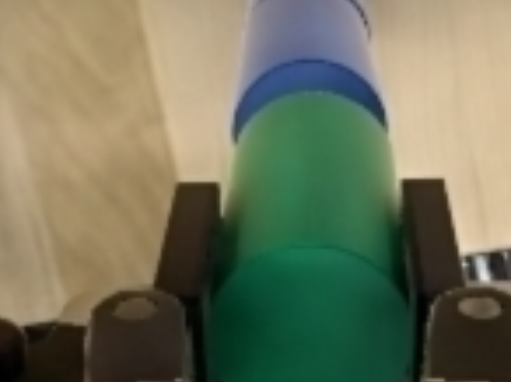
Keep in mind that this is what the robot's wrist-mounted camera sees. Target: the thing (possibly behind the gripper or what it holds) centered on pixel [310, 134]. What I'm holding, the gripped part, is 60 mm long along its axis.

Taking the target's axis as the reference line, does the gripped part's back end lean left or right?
left
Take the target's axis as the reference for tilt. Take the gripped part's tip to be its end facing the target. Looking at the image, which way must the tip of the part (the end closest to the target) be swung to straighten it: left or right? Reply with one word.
left
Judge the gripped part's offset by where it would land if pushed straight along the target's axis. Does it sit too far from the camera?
Yes.
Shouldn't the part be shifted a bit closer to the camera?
Yes
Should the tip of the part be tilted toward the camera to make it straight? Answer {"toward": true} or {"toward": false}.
{"toward": false}
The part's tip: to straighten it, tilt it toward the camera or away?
Away, by 2°.
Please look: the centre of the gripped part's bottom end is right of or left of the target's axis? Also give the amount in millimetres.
right, 0.3 mm
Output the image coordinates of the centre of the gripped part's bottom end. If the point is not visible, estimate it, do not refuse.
(313, 166)
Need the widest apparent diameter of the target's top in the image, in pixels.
156 px
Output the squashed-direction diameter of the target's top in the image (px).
145 px
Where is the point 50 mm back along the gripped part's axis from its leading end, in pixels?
(310, 304)
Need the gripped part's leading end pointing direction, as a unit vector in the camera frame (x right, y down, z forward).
[0.04, -0.42, 0.91]
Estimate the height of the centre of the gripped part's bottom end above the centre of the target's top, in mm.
10.2 mm
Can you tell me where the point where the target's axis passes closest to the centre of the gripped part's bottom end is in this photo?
(311, 154)
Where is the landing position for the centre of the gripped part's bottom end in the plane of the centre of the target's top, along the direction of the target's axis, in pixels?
(312, 146)
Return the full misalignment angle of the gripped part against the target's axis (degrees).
2 degrees
